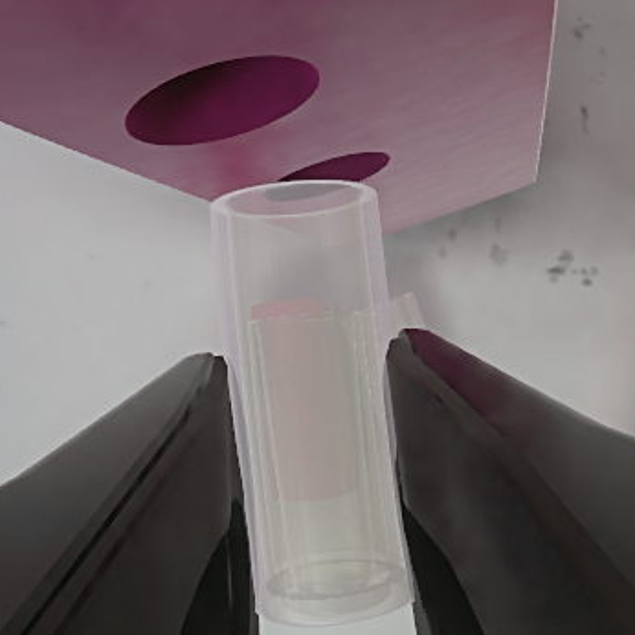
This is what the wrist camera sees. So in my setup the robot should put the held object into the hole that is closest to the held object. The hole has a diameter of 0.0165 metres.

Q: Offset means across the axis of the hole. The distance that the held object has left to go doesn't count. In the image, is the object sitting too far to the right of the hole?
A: Yes
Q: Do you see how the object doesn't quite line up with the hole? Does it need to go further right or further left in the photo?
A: It needs to go further left.
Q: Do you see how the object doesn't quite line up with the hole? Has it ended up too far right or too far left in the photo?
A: It's ended up too far right.
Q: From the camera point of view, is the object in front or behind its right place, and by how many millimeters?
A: Behind, 9 mm
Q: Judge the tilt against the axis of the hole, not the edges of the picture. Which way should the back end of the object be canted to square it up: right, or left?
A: It should be canted right.
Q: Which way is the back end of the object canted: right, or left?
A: It's canted left.
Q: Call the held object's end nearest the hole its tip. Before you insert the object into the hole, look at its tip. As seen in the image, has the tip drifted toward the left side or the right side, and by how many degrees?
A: The right side, 11 degrees
